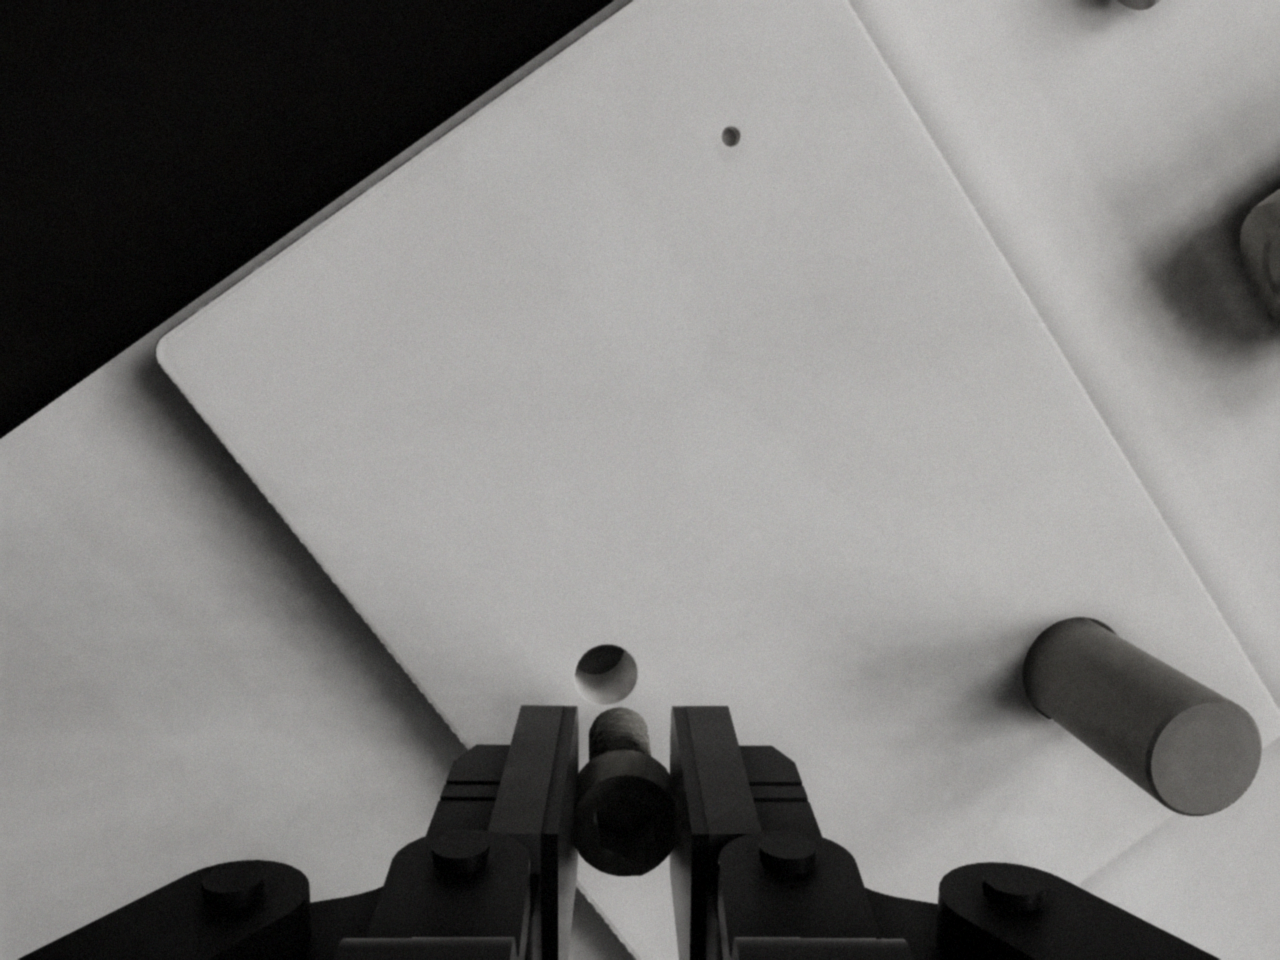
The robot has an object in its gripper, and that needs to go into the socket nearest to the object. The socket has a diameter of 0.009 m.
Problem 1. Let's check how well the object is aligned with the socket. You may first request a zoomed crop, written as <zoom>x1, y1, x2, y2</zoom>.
<zoom>470, 570, 760, 860</zoom>
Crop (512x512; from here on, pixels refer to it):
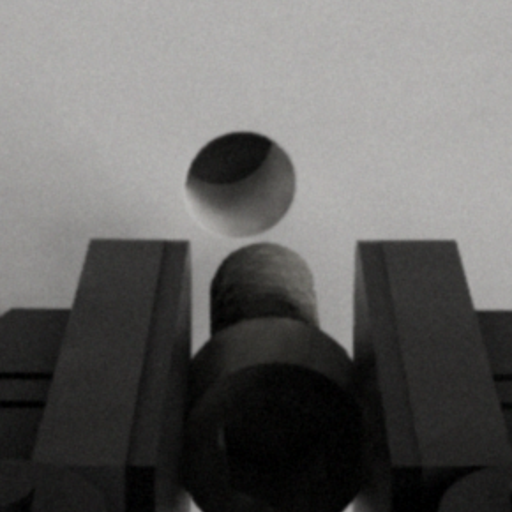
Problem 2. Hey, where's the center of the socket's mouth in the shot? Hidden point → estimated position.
(240, 185)
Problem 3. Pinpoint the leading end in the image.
(262, 292)
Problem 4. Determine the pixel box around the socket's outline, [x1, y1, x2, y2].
[186, 133, 294, 237]
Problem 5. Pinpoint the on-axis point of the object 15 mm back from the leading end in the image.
(268, 370)
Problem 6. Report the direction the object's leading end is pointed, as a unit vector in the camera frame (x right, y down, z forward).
[-0.04, -0.18, 0.98]
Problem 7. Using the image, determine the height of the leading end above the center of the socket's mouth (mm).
12.4
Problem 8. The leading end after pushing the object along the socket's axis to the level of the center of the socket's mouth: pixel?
(244, 237)
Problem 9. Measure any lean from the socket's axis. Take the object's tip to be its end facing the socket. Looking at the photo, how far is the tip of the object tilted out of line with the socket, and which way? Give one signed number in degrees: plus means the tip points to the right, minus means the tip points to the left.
5°
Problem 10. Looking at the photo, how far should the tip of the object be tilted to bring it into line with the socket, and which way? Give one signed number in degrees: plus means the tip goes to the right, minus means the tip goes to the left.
-5°
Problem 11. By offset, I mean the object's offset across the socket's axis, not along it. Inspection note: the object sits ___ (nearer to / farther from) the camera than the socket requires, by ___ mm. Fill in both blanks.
Farther from, 4.4 mm
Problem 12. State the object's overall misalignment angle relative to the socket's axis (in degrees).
6
